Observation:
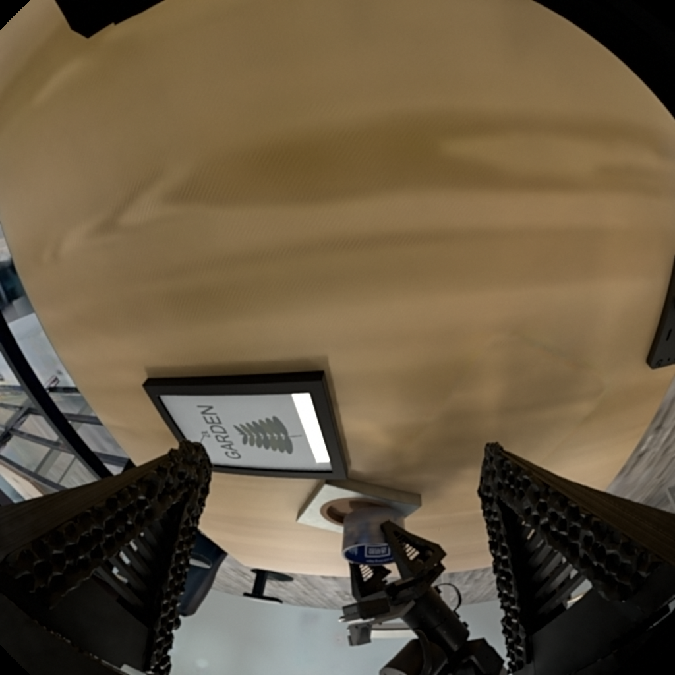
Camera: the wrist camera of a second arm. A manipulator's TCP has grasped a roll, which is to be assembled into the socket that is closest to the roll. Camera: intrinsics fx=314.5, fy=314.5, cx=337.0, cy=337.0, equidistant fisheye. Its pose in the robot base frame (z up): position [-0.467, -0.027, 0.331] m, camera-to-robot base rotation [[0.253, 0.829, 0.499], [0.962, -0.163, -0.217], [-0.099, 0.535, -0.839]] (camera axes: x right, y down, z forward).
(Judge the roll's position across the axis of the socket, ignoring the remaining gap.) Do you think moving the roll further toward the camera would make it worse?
No
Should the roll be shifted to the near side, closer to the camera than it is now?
Yes
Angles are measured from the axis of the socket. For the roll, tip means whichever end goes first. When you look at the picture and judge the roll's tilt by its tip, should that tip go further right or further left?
The tip should go further right.
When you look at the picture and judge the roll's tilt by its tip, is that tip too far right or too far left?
The tip is too far left.
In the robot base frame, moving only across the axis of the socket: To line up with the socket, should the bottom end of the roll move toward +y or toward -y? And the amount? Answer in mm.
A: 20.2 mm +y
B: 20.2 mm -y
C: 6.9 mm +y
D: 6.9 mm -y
B
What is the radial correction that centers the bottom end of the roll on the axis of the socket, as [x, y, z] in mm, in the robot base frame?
[-16.5, -20.2, 0.0]
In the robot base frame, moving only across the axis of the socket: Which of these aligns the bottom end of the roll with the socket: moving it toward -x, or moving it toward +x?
-x
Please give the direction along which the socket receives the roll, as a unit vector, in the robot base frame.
[0.00, 0.00, -1.00]
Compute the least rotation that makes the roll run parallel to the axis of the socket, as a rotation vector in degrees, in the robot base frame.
[3, 4, 0]
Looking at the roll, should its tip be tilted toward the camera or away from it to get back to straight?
toward
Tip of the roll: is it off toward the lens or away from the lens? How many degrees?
Away from the lens, 4°
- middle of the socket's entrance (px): (357, 514)
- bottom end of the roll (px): (374, 521)
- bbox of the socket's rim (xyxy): [326, 500, 389, 526]
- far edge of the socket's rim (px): (357, 526)
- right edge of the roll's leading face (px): (404, 520)
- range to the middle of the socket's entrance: 44.8 cm
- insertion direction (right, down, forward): [0.10, -0.54, 0.84]
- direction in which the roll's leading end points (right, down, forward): [0.07, -0.47, 0.88]
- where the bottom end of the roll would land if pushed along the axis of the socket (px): (374, 518)
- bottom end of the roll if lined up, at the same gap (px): (357, 517)
